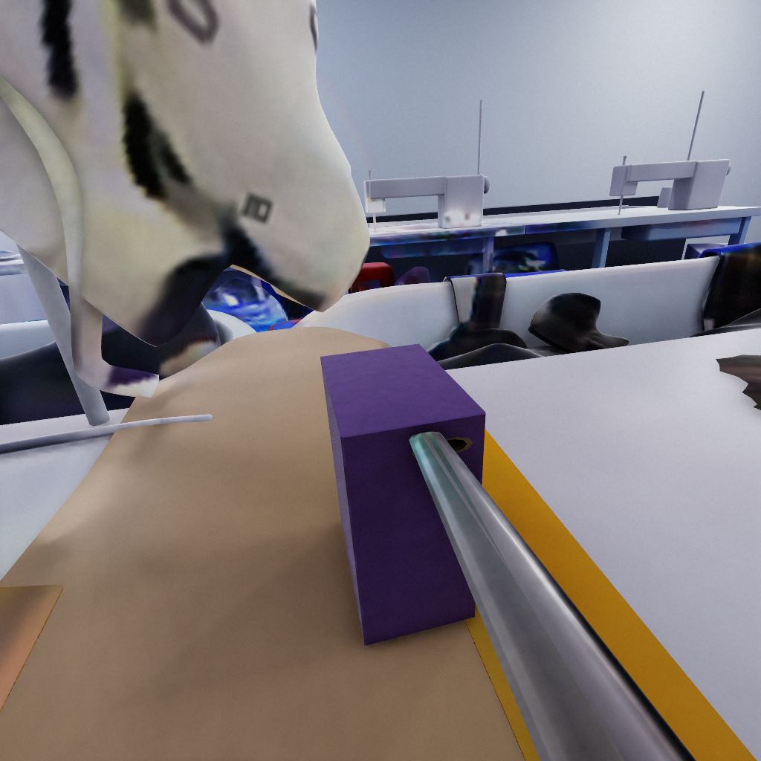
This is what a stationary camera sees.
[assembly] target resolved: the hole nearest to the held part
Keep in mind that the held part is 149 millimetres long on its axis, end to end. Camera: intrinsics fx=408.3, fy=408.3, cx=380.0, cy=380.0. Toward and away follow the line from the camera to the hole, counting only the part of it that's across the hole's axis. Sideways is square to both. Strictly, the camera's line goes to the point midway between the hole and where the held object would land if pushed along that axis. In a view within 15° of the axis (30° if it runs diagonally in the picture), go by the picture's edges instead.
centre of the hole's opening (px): (442, 448)
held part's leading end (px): (424, 435)
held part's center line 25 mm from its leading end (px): (467, 509)
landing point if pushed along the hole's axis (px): (421, 431)
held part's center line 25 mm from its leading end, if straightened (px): (469, 509)
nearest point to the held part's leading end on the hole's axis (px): (445, 452)

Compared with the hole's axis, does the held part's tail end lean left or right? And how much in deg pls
1° left

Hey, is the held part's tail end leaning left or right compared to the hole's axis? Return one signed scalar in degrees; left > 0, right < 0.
1

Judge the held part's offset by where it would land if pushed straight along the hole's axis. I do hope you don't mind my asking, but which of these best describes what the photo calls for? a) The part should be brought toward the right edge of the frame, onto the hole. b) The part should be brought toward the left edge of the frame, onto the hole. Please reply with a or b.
a

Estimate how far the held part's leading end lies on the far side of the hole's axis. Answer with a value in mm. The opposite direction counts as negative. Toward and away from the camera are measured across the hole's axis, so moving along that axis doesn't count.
-7.3

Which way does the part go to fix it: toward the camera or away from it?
Away from the camera, 7.3 mm.

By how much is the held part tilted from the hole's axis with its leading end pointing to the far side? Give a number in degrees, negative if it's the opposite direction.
0
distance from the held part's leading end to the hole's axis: 7.5 mm
